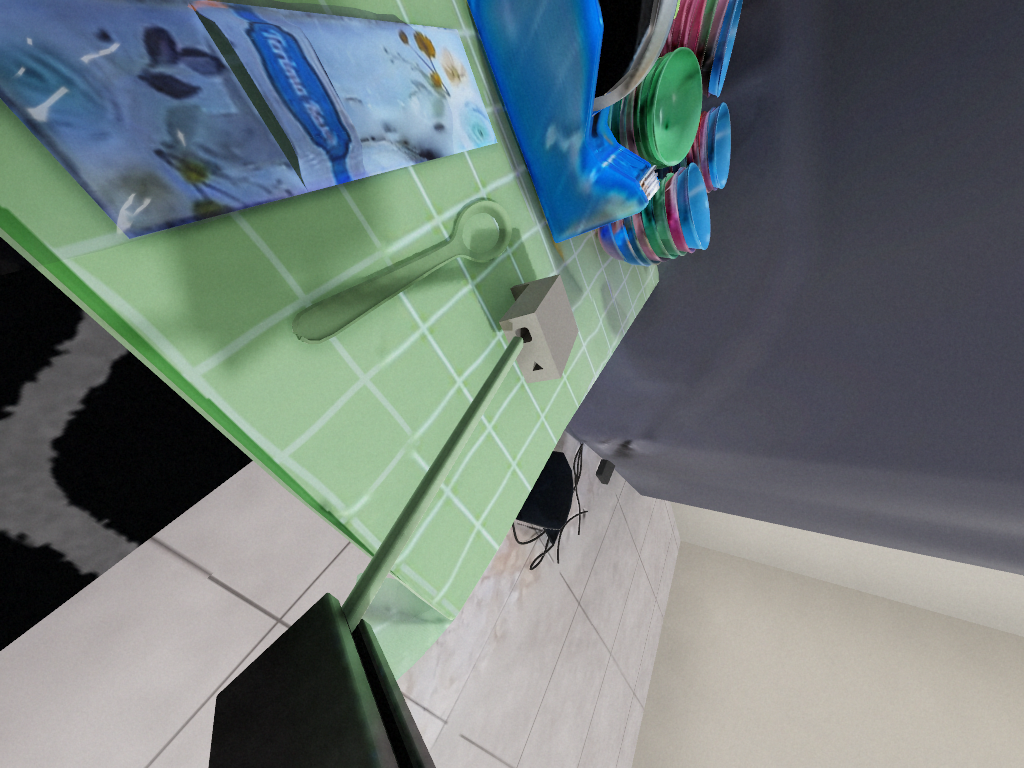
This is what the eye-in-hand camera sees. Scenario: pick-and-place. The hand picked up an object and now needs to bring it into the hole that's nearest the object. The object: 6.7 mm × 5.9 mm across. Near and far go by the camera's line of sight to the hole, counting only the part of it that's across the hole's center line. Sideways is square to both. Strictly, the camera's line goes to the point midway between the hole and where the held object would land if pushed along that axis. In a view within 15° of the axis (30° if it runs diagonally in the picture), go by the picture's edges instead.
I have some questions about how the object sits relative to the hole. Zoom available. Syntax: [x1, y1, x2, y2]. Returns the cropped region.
[470, 290, 570, 390]
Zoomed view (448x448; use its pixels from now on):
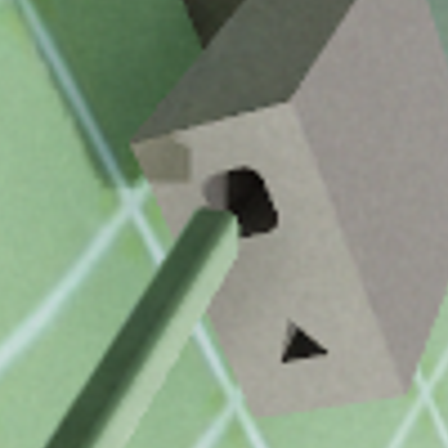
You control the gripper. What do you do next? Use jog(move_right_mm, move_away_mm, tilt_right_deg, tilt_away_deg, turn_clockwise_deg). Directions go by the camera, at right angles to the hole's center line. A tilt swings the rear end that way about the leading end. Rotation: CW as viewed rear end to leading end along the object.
jog(0.6, 0.3, -1, 0, -23)
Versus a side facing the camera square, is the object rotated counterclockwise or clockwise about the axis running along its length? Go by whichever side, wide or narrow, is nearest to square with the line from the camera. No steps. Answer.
counterclockwise
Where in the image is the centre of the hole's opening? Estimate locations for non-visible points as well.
[240, 203]
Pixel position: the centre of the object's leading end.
[217, 229]
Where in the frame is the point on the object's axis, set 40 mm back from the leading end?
[98, 424]
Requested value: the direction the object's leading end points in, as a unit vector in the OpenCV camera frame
[0.31, -0.58, 0.75]
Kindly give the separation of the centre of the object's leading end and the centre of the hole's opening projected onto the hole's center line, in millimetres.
7.8 mm
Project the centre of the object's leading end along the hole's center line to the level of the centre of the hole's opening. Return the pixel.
[237, 199]
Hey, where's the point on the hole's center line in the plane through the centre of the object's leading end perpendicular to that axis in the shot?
[220, 234]
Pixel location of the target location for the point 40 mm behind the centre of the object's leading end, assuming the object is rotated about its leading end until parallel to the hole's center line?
[92, 423]
